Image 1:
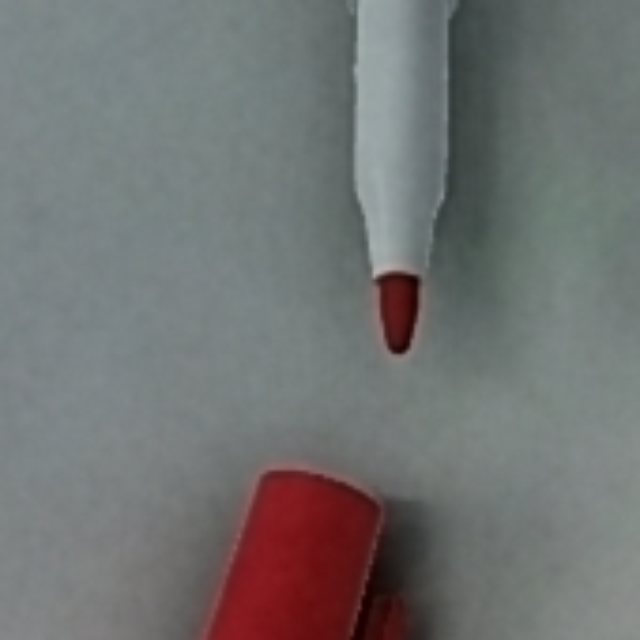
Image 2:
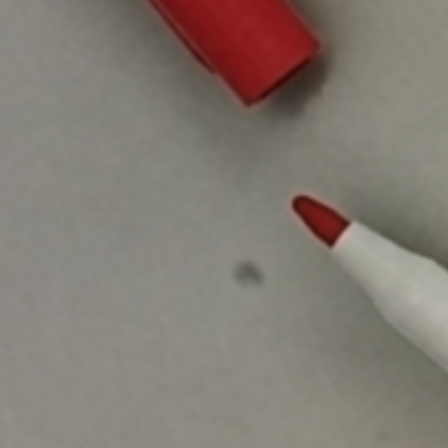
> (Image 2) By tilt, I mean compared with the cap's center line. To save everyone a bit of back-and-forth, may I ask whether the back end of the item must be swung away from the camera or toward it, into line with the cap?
Away

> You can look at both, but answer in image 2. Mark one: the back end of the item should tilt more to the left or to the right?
left

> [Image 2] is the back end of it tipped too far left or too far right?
right

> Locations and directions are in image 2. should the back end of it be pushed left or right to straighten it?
left

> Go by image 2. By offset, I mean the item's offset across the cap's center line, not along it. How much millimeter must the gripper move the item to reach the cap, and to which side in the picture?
7.6 mm to the right

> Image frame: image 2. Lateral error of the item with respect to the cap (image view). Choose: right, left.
Left

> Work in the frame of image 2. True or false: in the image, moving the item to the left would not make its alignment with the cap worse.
False

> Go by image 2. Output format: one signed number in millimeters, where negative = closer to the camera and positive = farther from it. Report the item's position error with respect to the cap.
-3.9

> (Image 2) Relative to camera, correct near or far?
Far
